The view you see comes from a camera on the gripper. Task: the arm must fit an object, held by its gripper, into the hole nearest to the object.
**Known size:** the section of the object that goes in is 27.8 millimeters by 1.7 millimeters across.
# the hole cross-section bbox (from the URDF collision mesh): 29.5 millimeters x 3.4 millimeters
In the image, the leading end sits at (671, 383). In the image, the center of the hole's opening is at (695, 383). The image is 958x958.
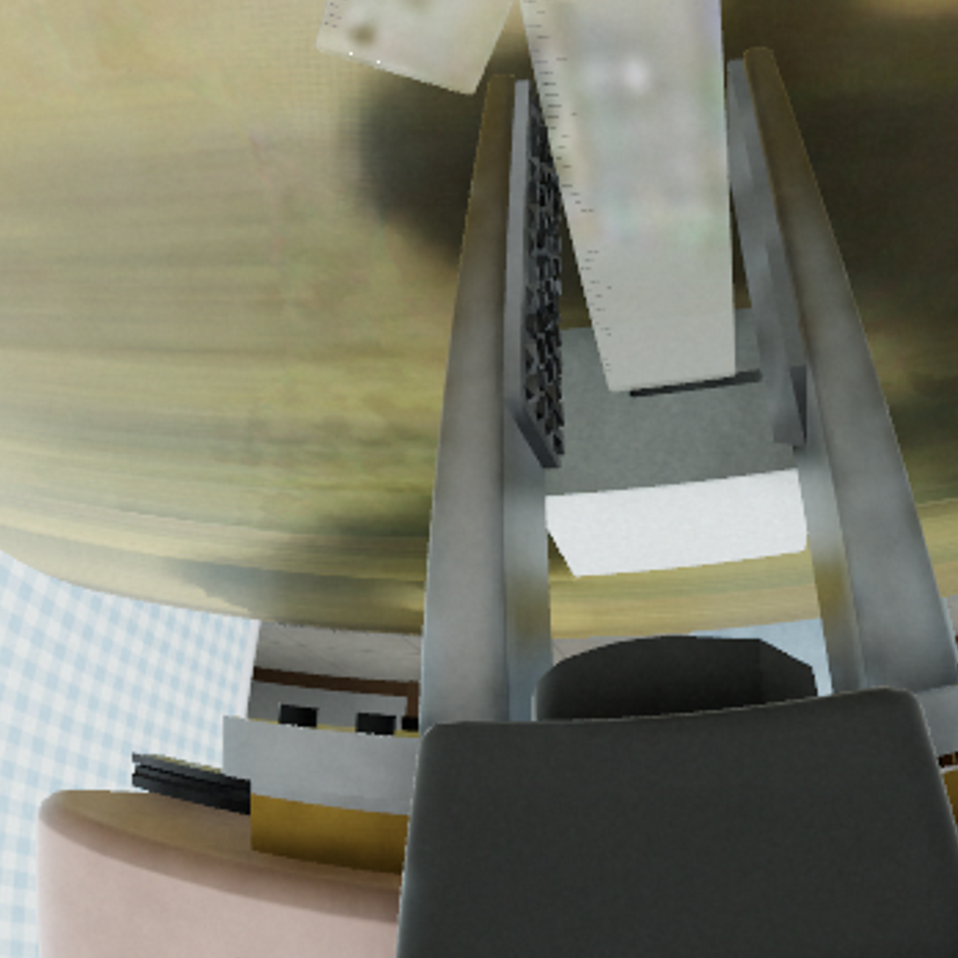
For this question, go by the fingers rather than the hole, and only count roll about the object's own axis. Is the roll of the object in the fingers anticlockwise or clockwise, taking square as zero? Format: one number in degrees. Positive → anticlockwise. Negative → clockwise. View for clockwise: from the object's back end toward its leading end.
+0.2
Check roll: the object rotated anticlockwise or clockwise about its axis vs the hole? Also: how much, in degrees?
anticlockwise, 0.1 deg
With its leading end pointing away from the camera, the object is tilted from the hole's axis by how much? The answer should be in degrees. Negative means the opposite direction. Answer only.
0.0
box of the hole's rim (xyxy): [628, 369, 762, 397]
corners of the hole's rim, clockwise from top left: (628, 385), (760, 369), (762, 381), (629, 397)
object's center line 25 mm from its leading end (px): (661, 312)
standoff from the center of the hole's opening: 1 mm
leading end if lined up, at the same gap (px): (695, 380)
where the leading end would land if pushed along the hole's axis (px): (672, 387)
